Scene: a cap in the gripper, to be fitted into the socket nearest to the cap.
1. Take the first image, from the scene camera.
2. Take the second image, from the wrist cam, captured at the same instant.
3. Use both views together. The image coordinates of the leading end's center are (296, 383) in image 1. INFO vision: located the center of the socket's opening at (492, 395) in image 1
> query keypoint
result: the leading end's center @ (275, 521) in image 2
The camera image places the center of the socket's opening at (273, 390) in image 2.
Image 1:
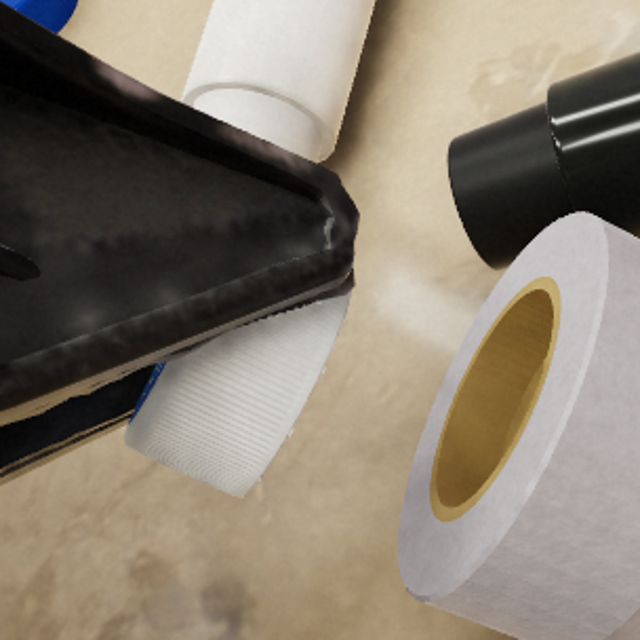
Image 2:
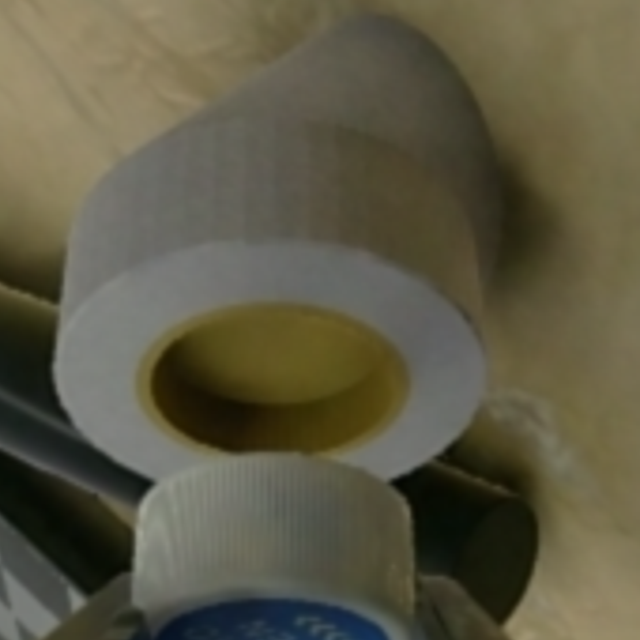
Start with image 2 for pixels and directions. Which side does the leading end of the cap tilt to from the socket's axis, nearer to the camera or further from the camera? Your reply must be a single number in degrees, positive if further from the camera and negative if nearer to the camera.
-2

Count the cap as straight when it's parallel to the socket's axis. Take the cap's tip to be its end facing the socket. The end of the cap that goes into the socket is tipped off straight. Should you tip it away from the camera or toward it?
away

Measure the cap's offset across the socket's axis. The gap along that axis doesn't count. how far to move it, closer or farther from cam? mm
farther, 9.0 mm

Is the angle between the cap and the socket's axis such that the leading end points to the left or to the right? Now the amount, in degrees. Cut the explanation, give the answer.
1 degree right

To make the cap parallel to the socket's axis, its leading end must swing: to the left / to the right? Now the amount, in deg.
1 degree left

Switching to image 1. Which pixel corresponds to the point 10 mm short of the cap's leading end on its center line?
(221, 347)

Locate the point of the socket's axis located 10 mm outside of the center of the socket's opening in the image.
(426, 365)

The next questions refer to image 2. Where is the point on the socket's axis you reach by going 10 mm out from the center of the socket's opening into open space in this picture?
(273, 456)

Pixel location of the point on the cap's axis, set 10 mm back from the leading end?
(273, 603)

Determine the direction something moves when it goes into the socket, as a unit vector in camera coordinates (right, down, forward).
[-0.03, -0.83, 0.55]

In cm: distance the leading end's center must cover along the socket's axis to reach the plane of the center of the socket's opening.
2.46 cm

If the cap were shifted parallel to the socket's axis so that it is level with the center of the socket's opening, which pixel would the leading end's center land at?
(275, 347)

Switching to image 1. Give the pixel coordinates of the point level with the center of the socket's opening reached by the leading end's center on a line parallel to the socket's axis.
(471, 458)
